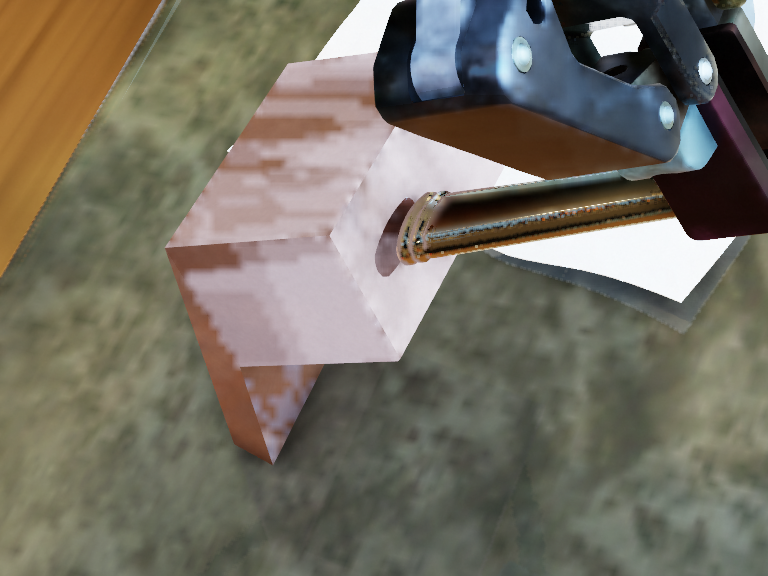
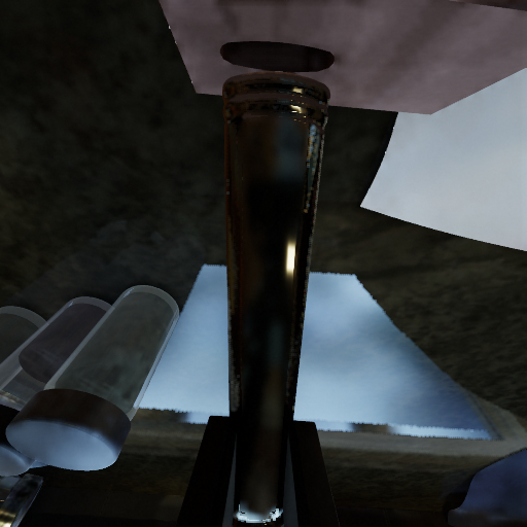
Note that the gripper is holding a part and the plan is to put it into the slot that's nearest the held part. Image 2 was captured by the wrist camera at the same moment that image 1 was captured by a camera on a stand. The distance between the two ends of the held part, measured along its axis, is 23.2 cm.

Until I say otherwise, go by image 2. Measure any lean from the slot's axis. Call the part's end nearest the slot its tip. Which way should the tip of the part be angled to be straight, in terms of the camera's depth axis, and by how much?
Toward the camera, 4.2°

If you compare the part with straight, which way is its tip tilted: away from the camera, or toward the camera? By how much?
Away from the camera, 4.2 degrees

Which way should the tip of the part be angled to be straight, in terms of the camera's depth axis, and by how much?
Toward the camera, 4.2°

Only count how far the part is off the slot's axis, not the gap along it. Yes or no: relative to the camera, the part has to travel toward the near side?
No
